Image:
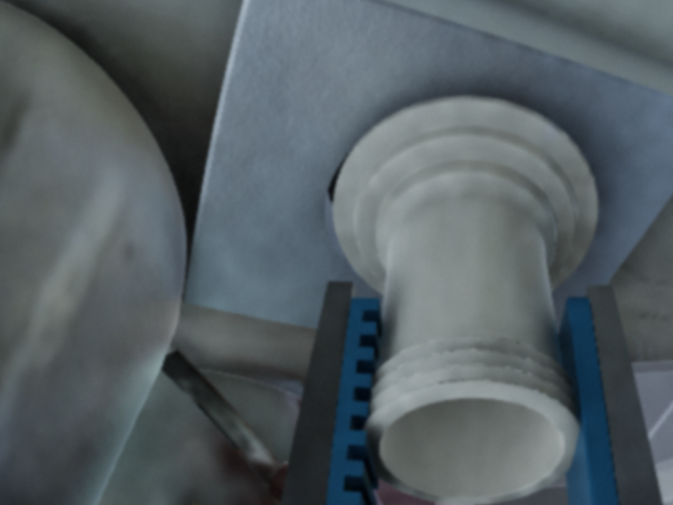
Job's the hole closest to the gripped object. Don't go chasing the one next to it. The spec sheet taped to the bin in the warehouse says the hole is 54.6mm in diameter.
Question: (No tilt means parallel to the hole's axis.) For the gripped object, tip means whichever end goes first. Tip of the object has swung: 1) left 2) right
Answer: 2
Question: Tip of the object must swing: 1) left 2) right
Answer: 1
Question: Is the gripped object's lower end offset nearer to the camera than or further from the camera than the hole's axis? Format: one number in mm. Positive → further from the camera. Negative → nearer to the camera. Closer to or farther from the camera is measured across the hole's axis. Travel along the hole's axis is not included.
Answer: -5.0
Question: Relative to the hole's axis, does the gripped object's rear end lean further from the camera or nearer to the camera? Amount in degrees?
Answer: Nearer, 8.9 degrees
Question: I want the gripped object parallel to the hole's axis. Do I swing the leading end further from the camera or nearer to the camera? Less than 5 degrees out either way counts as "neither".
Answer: Nearer
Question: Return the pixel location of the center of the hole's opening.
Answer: (459,214)
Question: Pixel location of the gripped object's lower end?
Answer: (465,216)
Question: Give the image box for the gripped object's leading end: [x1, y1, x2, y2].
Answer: [334, 95, 596, 312]
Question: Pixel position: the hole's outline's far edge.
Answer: (476,298)
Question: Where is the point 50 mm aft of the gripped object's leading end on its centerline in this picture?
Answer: (470,430)
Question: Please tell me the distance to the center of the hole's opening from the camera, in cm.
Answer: 13.2 cm
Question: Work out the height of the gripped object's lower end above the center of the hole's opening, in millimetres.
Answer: 6.2 mm
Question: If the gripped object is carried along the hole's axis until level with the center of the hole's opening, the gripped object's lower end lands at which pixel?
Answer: (461,195)
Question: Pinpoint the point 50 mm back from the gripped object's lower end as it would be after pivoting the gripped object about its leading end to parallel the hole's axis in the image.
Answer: (515,452)
